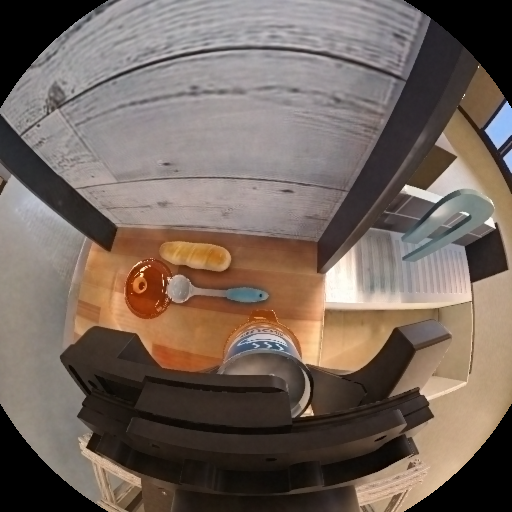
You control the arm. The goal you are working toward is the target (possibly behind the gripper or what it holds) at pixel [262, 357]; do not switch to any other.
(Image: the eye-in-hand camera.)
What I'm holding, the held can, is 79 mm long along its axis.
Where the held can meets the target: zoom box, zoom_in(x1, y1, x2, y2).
zoom_in(190, 290, 350, 450)
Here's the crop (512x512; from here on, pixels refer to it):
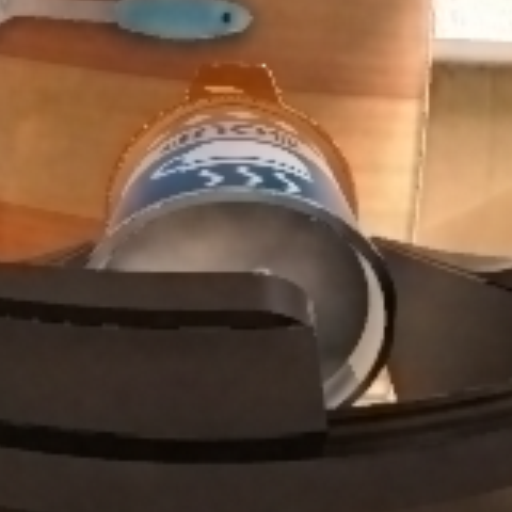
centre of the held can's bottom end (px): [231, 203]
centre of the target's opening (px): [231, 217]
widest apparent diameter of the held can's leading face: 205 px
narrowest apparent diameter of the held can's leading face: 183 px
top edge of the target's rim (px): [231, 98]
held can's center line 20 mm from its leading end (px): [232, 227]
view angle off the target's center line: 10 deg
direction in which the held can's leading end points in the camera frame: [0.02, 0.11, 0.99]
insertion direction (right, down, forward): [0.03, 0.32, 0.95]
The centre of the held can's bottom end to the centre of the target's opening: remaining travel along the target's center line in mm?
Unclear when looking along the axis: roughly 0 to 24 mm. A side view would help.
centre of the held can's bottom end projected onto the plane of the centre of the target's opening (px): [231, 199]
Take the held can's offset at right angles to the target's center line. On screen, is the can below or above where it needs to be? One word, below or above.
above
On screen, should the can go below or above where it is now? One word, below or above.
below
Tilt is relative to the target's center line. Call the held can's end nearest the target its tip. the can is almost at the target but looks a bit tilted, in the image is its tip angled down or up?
its tip is angled up.
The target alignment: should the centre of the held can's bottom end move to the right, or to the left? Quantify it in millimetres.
0 mm
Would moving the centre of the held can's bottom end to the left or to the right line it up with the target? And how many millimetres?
0 mm
